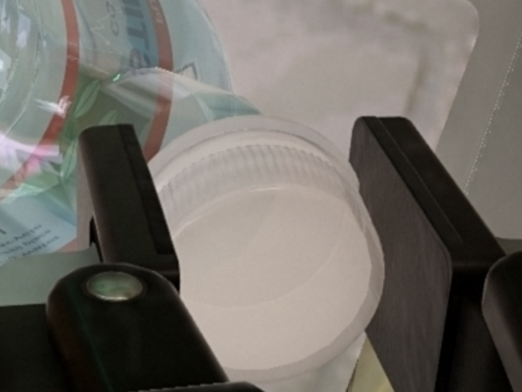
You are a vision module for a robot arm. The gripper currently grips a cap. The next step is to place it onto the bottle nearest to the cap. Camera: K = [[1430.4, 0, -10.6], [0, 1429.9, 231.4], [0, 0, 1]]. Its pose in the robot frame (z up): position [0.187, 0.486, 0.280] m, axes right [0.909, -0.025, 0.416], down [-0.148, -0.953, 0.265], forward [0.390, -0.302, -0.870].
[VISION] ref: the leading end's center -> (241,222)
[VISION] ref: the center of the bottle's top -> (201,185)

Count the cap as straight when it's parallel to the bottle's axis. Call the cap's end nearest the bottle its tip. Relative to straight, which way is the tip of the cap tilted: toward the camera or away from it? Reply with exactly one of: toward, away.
away
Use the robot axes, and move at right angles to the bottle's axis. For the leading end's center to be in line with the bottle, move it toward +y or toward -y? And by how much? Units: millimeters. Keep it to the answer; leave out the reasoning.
+y, 0.2 mm
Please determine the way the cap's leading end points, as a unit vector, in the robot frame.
[0.39, 0.22, -0.89]
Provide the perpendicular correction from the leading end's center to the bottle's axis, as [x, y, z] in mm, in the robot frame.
[4.4, 0.2, 0.0]
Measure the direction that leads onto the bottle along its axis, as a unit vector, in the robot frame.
[0.00, 0.00, -1.00]
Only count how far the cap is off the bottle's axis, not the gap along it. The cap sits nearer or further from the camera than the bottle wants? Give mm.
Nearer, 3.8 mm.
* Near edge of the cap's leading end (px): (144,166)
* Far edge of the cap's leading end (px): (335,276)
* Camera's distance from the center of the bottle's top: 18.7 cm
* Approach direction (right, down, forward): [-0.42, -0.26, 0.87]
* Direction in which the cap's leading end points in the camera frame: [-0.02, -0.51, 0.86]
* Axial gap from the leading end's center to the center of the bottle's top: 15.6 mm
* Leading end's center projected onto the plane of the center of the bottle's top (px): (172,191)
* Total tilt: 27 degrees
